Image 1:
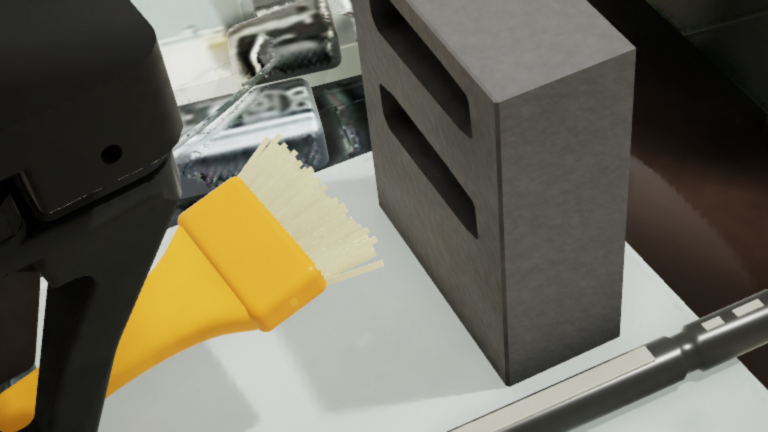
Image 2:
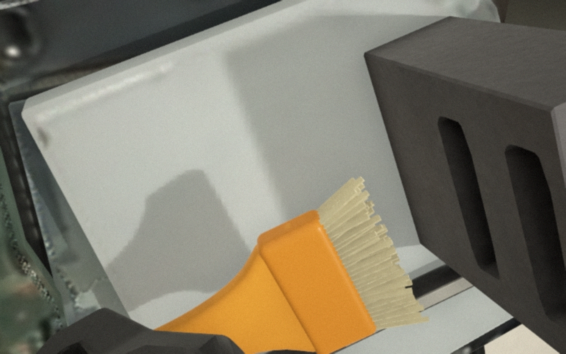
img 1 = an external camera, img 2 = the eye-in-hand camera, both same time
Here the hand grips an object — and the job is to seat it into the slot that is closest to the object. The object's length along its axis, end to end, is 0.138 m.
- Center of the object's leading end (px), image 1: (331, 191)
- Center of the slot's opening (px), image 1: (426, 158)
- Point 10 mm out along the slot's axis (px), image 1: (379, 177)
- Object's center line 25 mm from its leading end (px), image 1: (221, 271)
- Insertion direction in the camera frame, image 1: [0.90, -0.37, 0.25]
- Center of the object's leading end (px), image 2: (396, 248)
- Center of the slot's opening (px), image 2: (469, 200)
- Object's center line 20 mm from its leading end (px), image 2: (312, 287)
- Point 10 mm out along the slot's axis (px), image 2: (430, 219)
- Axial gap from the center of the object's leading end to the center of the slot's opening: 20.2 mm
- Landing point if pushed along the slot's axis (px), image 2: (477, 209)
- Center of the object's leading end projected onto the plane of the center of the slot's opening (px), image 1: (428, 152)
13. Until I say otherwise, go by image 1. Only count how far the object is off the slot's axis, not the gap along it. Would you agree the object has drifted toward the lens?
Yes
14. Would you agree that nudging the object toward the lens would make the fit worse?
Yes
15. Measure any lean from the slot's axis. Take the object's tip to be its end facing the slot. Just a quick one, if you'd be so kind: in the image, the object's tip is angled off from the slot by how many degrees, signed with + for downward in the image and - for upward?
-14°
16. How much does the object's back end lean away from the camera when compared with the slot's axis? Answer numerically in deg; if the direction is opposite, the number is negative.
5
